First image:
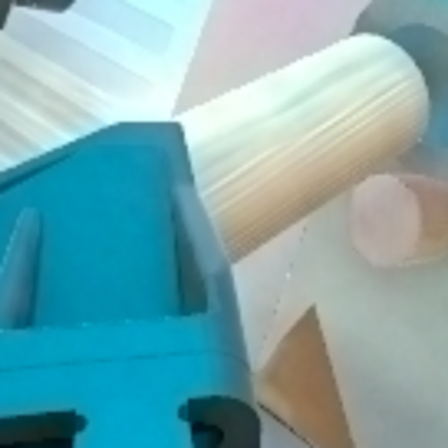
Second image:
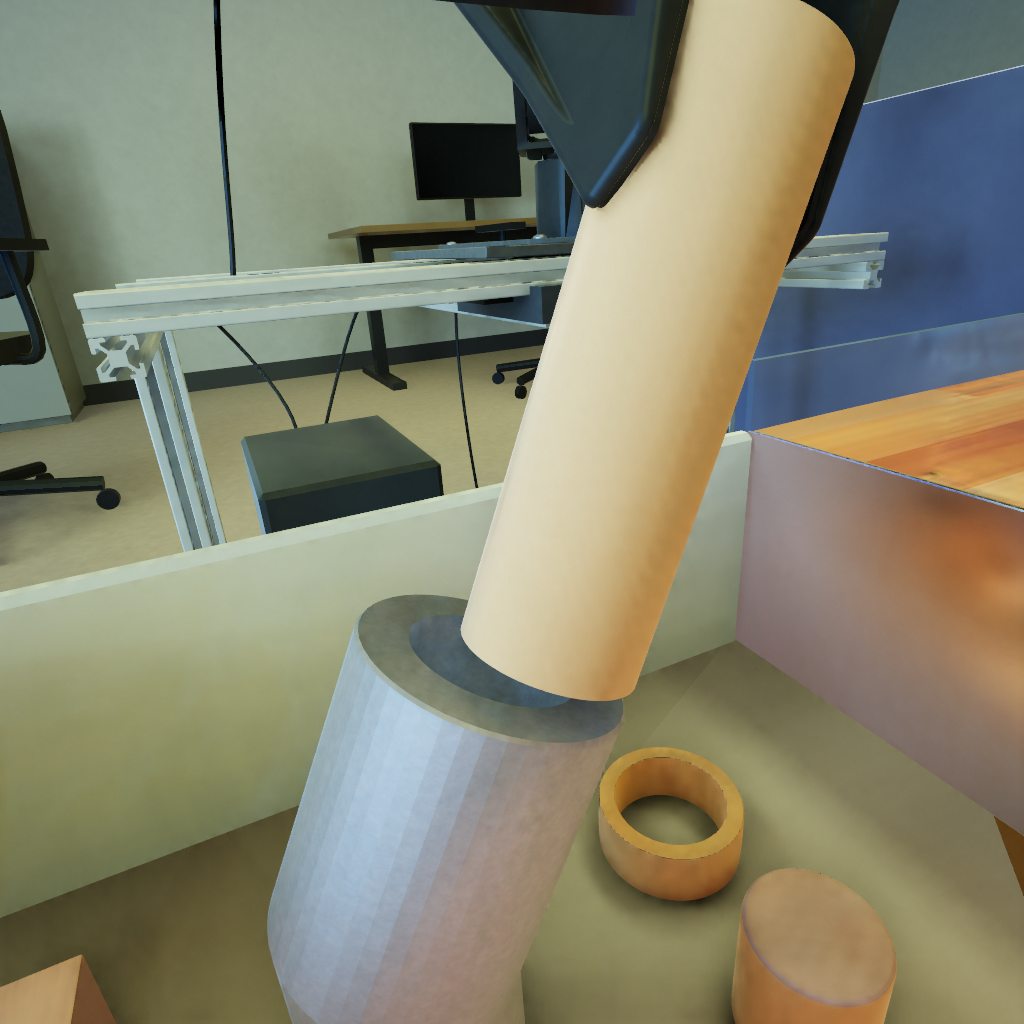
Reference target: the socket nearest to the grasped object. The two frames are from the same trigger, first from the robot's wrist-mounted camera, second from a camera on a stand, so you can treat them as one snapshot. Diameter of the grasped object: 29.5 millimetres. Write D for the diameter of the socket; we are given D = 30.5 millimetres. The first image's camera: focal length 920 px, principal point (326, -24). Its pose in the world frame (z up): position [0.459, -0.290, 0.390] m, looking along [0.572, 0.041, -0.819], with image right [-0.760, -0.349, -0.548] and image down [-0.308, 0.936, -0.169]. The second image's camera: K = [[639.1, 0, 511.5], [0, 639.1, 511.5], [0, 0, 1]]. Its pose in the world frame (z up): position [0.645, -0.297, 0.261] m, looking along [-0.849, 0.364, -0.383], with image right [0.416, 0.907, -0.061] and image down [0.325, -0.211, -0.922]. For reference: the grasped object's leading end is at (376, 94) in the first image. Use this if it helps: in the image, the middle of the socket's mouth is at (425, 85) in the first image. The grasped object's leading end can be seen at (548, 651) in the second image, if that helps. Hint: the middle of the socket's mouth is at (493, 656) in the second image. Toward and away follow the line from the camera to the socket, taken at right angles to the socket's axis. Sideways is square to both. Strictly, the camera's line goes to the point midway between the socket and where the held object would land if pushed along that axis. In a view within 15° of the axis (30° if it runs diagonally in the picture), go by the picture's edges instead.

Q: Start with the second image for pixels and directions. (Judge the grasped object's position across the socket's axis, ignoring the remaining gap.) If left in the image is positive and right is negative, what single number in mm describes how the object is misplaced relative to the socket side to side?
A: -8 mm

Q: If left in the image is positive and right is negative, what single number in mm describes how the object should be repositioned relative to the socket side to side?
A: +8 mm

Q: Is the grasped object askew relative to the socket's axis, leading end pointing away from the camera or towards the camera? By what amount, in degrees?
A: Towards, 1 deg

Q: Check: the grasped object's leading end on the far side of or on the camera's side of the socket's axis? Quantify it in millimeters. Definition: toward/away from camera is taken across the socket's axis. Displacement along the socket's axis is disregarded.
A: Camera's side, 5 mm

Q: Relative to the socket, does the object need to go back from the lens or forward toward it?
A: Back from the lens, 5 mm.

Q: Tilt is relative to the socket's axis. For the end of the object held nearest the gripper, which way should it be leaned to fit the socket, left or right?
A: right

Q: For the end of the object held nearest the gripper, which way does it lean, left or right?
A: left
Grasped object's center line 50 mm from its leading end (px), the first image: (231, 174)
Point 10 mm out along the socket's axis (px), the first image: (401, 100)
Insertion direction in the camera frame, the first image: [0.64, -0.24, 0.73]
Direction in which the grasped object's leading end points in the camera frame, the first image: [0.61, -0.22, 0.76]
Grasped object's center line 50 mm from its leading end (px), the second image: (646, 348)
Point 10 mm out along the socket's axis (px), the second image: (511, 604)
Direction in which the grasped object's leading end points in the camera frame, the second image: [-0.28, 0.94, 0.18]
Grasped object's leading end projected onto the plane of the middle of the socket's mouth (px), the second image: (534, 686)
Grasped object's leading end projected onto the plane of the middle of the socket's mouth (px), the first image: (393, 85)

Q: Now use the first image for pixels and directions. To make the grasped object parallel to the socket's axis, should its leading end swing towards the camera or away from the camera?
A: Towards
